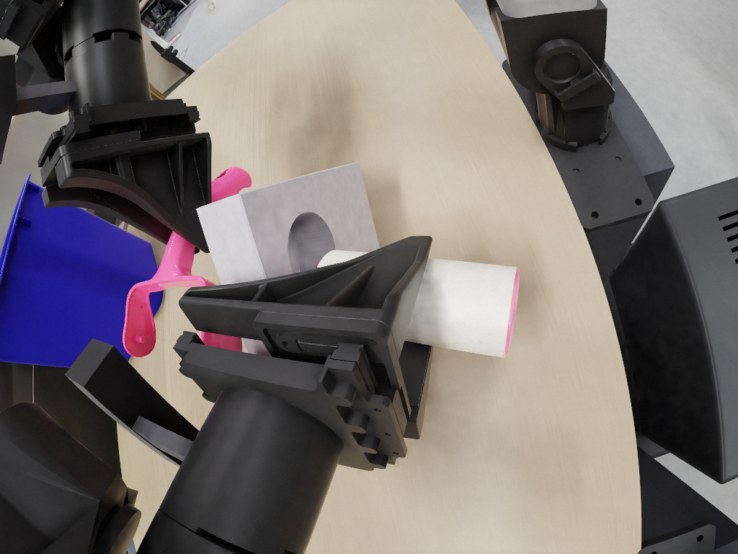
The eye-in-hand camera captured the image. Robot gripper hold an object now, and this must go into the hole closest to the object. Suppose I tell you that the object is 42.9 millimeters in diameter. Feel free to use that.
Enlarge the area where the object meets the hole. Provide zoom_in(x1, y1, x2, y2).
zoom_in(230, 70, 630, 470)
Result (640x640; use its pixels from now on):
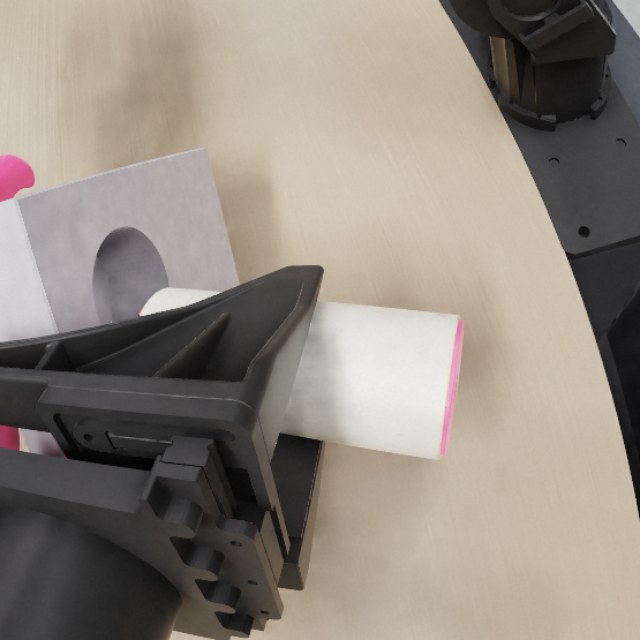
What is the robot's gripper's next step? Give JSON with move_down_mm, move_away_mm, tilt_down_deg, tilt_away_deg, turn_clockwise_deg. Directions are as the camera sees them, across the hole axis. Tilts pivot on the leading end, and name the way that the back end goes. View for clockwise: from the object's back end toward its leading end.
{"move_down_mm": -20.9, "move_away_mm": -1.3, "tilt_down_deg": -10, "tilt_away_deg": 0, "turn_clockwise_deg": 0}
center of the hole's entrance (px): (135, 291)
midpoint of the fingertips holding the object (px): (312, 324)
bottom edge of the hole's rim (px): (141, 357)
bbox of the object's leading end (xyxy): [127, 287, 192, 406]
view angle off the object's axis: 58 degrees
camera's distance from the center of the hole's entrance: 20.4 cm
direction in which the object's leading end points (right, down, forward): [-0.89, -0.11, 0.44]
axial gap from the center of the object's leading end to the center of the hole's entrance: 8.6 mm
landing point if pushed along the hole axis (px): (142, 349)
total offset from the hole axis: 21.0 mm
